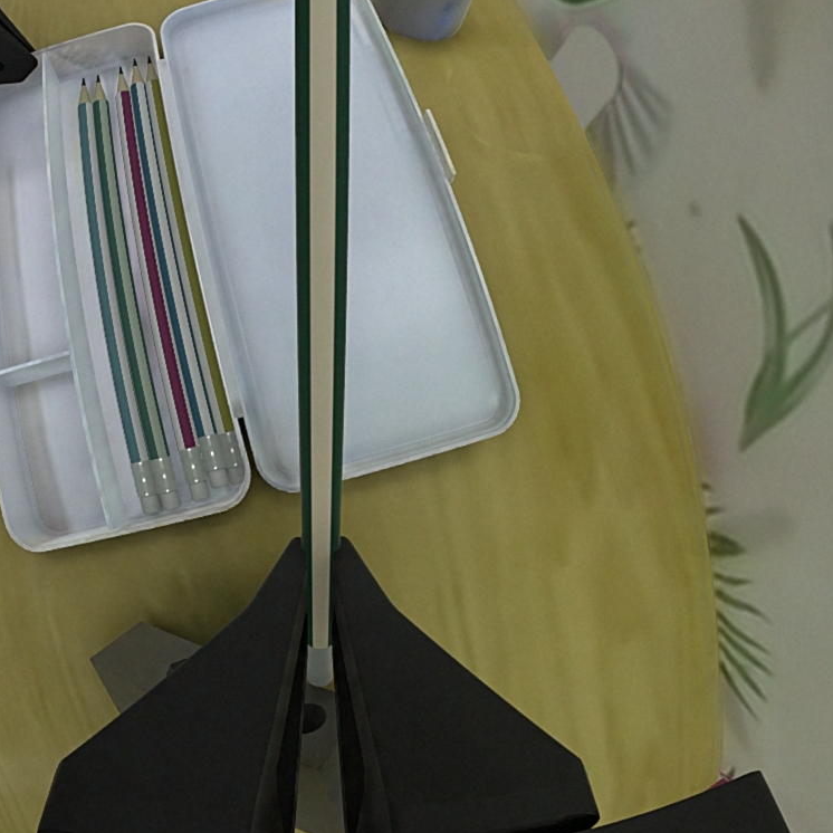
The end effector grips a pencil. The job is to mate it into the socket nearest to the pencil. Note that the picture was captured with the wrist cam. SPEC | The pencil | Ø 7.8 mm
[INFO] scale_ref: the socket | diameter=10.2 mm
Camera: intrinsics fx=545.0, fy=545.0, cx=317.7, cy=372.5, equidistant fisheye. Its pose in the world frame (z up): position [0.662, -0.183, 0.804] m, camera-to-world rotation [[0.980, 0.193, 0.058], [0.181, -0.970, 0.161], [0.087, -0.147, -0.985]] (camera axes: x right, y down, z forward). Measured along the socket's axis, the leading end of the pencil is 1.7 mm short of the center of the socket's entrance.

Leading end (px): [319, 677]
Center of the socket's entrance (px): [305, 718]
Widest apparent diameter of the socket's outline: 43 px
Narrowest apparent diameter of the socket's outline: 29 px
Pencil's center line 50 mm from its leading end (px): [320, 539]
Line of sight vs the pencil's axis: 32°
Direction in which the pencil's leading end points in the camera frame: [0.00, 0.90, 0.44]
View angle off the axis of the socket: 44°
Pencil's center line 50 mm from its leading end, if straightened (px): [271, 509]
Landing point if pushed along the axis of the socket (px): [321, 681]
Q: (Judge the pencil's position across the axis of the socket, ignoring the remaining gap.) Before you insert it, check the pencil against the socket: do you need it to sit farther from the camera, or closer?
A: Closer
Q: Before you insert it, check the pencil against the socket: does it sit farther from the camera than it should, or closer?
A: Farther
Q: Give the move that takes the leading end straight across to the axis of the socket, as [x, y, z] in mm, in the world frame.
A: [-3.8, -5.9, 11.1]
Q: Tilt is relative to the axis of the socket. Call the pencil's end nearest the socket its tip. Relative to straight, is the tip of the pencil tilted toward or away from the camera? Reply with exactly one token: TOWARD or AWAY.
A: AWAY
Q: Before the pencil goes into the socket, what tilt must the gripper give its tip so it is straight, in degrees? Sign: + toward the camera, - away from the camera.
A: +17°
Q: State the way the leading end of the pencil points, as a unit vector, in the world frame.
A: [0.20, -0.80, -0.56]
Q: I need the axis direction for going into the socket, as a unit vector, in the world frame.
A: [0.40, -0.86, -0.32]
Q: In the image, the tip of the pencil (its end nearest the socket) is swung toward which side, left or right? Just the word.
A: left
